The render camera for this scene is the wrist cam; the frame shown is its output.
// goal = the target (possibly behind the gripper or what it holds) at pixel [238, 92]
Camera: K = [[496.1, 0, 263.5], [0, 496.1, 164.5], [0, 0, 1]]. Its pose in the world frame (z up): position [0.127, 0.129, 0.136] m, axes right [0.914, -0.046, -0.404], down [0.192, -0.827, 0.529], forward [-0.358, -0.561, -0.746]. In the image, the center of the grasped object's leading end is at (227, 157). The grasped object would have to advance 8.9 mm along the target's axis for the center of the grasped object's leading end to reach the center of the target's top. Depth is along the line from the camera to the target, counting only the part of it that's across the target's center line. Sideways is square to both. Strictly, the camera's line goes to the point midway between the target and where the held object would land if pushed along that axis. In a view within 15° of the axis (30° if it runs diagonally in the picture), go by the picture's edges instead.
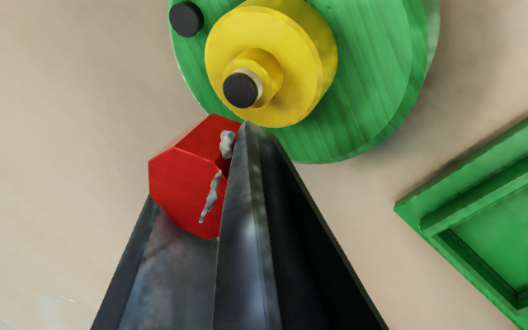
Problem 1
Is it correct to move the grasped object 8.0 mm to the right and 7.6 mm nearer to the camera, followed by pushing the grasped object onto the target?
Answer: Not yet. That move goes the wrong way. Move the grasped object 8.0 mm to the left and 7.6 mm nearer to the camera. Then slide it straight on.

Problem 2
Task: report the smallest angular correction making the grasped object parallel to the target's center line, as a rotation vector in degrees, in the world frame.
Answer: [1, 1, 0]

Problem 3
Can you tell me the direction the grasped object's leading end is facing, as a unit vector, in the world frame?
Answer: [0.02, -0.01, -1.00]

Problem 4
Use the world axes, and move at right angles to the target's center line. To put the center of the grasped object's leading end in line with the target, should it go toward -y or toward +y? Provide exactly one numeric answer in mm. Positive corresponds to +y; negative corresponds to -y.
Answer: +11.0

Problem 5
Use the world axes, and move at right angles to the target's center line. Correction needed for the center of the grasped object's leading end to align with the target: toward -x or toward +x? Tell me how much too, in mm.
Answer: -x, 1.0 mm
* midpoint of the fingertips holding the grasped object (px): (218, 155)
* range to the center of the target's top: 10.8 cm
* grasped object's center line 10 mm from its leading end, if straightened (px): (204, 183)
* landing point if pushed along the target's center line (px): (246, 137)
